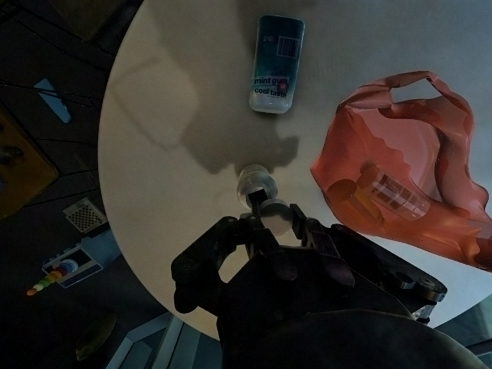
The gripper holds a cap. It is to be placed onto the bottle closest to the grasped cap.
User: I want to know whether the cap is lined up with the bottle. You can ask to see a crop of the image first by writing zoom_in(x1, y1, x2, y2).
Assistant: zoom_in(220, 150, 320, 250)
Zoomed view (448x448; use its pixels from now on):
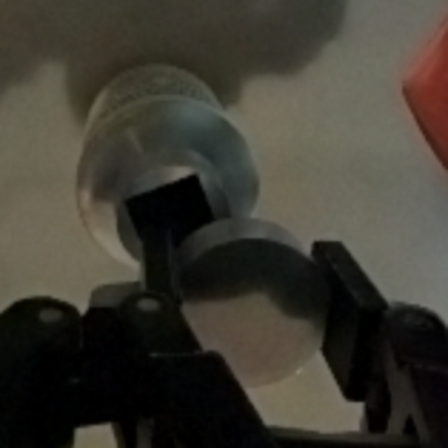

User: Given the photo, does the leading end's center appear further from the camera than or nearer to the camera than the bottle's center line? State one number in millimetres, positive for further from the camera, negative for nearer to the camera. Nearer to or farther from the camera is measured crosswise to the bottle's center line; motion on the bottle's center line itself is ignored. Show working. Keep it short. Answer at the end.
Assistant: Leading end at (239, 290), bottle at (173, 220)
Gap along the axis ≈ 15.0 mm
Pushed straight on, it lands at (229, 263)
Its miss has a component of 55.8 px further from the camera
Scale that way ≈ 3.37 px/mm
Offset = 55.8 / 3.37 = 16.6 mm
Final answer: 16.6

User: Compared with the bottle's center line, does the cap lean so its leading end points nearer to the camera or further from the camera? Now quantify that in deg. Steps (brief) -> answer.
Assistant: If it were straight, the cap would be seen about 31° from end-on
It's seen about 29° from end-on
Its back end leans 31 - 29 = 2° nearer to the camera, so its leading end points further from the camera
Final answer: further, 2 degrees

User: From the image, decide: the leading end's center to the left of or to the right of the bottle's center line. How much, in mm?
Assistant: right, 11.3 mm
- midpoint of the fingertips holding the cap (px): (236, 268)
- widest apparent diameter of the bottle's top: 115 px
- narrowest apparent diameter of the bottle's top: 106 px
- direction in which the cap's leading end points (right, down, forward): [0.02, -0.27, 0.96]
